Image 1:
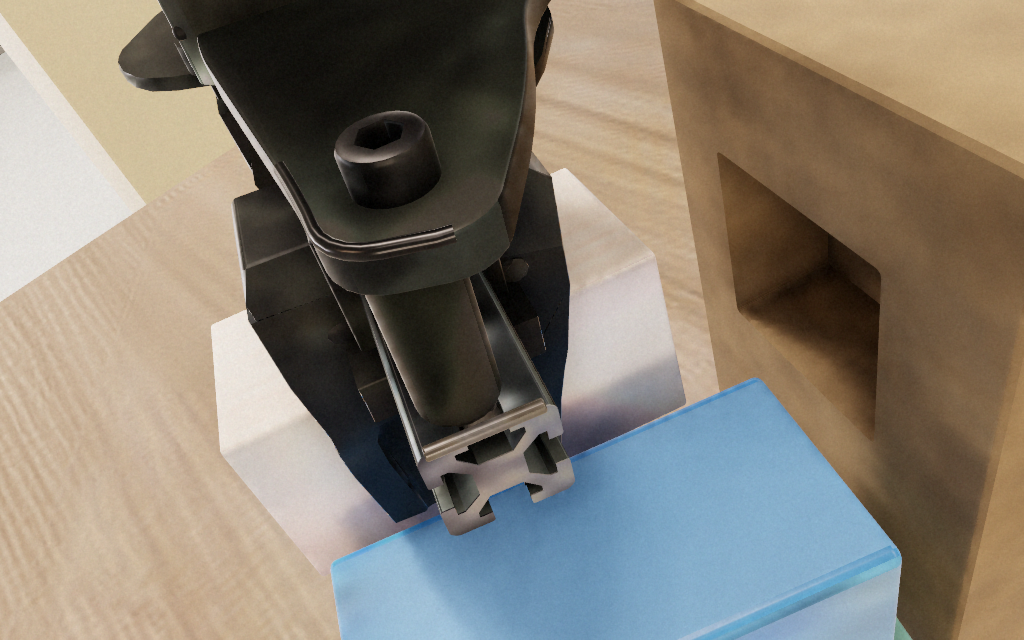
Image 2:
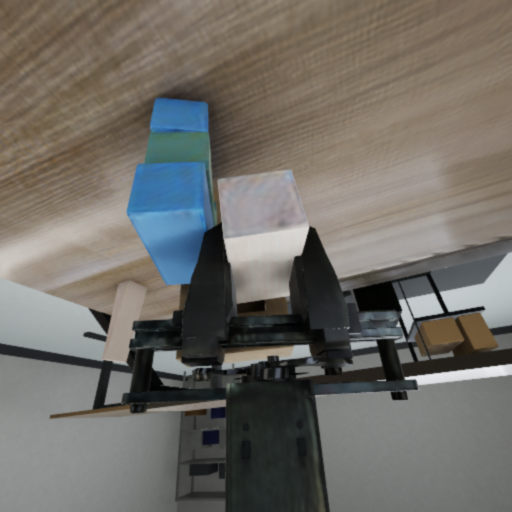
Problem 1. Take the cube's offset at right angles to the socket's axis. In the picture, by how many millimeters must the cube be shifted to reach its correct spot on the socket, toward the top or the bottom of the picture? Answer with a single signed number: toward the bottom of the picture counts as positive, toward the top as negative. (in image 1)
+13.0 mm
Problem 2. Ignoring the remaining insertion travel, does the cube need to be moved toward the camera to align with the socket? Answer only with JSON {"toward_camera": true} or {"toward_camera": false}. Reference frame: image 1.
{"toward_camera": true}
